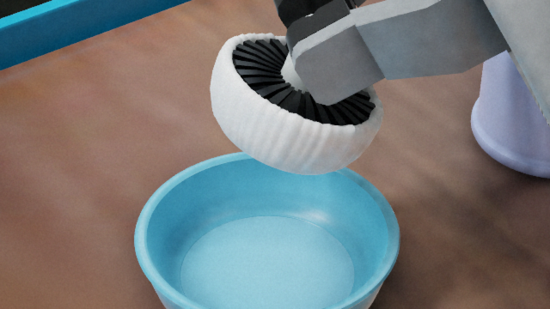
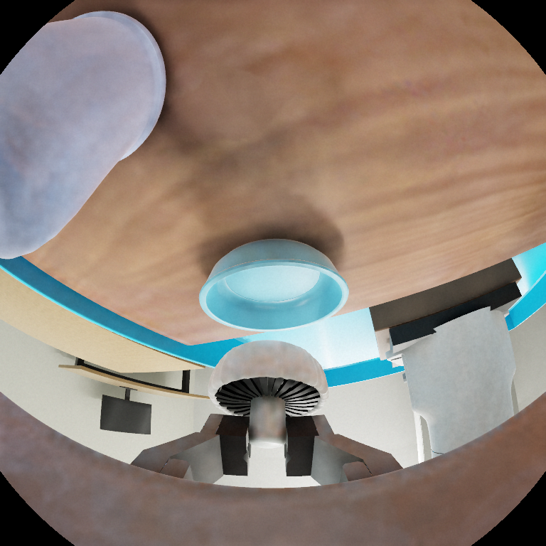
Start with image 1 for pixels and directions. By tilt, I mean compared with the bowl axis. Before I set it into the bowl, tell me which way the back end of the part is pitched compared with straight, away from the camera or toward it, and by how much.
Away from the camera by 7°

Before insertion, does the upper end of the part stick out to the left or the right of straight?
right

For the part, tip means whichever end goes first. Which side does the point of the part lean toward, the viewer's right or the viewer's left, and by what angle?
The viewer's left, 21°

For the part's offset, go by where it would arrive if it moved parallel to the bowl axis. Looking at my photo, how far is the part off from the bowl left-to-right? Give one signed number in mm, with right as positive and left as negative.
+3.0 mm

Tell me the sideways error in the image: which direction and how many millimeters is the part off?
Right, 3.0 mm

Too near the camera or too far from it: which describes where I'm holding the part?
Too far from it.

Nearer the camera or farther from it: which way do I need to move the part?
Nearer the camera.
